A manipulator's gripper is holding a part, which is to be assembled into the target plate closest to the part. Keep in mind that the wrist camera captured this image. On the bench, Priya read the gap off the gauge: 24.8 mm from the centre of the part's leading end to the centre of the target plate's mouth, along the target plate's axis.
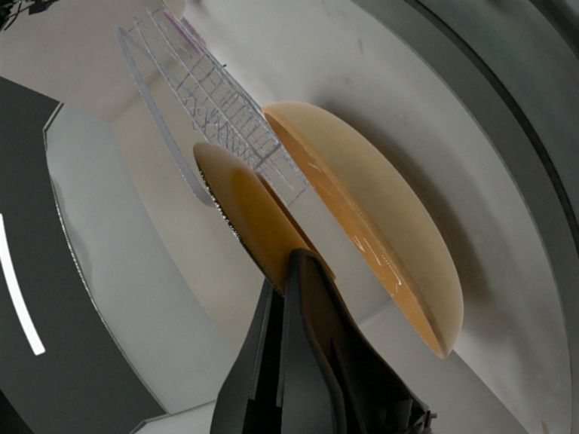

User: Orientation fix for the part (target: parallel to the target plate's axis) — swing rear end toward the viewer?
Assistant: No
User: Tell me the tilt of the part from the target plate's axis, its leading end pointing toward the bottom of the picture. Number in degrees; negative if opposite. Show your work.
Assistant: Leading end at (297, 224)
20 mm back along its center line: (271, 243)
If it were straight, that would be at (271, 242)
The difference has a component of 0.3 px toward the bottom of the picture
At about 1.58 px/mm, that's 0.3 / 1.58 = 0.2 mm
Its rear end leans asin(0.2 / 20) = 1° that way, so its leading end points toward the top of the picture
=> -1
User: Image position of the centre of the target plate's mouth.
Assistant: (352, 233)
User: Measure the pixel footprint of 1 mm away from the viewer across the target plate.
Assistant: 0.1
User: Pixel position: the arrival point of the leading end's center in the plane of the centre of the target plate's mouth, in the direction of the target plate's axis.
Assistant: (329, 200)
